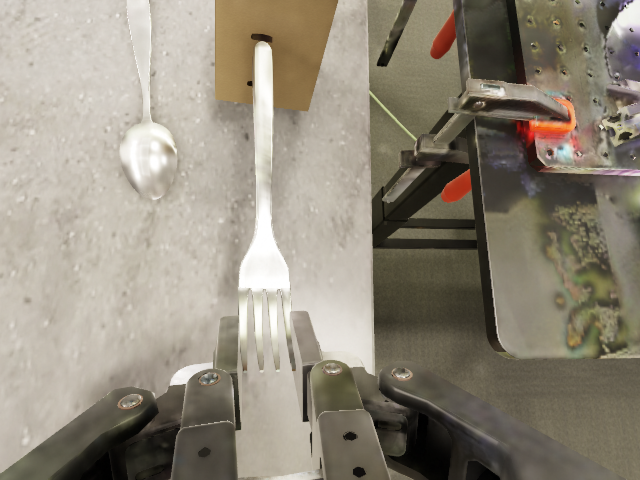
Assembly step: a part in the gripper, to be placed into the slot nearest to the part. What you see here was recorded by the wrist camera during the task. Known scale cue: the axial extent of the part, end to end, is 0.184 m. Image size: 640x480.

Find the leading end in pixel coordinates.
[262, 42]

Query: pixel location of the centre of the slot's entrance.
[262, 37]

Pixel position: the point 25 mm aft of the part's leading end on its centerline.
[263, 73]

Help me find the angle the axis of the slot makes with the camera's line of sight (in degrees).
37 degrees

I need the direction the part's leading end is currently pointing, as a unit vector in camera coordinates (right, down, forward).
[-0.07, -0.89, 0.46]

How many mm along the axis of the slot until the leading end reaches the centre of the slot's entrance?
6 mm

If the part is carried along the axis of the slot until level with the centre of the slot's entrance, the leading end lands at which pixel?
[262, 35]

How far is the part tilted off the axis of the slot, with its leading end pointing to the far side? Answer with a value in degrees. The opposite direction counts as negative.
1

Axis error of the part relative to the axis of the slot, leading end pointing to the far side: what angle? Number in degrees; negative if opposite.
1

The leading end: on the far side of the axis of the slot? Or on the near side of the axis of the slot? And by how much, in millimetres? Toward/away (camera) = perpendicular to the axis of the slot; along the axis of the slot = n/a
near side, 2 mm

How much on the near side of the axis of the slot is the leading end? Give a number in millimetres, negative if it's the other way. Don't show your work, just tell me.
2

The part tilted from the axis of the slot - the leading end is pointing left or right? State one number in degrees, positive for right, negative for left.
-1

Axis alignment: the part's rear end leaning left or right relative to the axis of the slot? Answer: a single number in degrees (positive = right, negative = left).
1
